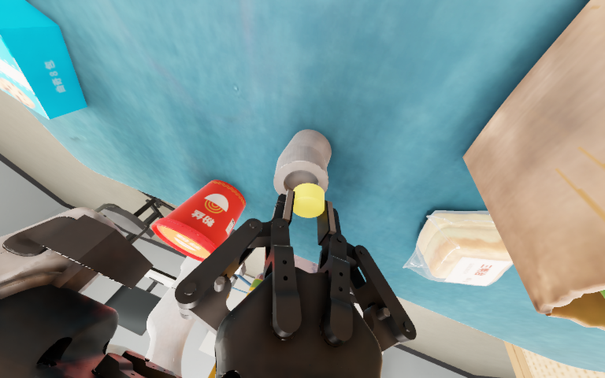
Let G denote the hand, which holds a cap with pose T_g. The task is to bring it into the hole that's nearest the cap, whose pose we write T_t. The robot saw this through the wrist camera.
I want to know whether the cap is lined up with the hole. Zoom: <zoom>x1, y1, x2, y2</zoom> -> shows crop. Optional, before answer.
<zoom>280, 130, 380, 230</zoom>
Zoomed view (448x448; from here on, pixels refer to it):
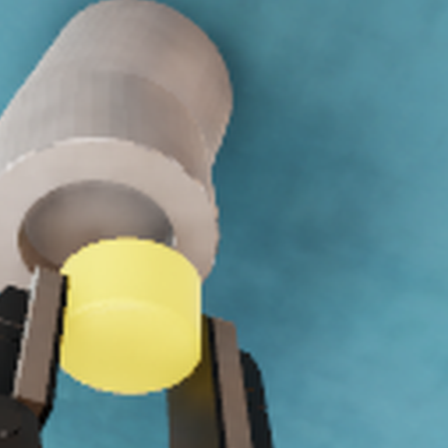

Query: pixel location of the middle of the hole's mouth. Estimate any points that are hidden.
(96, 244)

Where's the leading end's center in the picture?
(129, 289)

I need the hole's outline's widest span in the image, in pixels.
157 px

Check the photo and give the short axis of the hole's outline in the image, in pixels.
120 px

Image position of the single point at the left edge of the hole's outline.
(17, 244)

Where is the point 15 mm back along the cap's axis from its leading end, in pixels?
(126, 344)

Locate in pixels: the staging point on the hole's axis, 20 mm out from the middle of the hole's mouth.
(94, 303)

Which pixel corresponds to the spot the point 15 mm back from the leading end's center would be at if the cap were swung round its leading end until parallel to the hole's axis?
(130, 339)

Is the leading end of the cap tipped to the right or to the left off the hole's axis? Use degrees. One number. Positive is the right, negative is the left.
3

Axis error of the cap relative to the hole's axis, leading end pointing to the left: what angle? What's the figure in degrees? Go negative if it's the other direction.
-3

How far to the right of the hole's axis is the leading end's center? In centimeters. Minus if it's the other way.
0.75

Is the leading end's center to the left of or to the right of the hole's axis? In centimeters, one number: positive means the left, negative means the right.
-0.75

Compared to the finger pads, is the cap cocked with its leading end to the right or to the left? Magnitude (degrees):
left, 1°

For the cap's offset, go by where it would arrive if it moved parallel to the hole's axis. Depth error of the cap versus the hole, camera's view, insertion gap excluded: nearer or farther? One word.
nearer

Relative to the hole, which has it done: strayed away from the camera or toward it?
toward
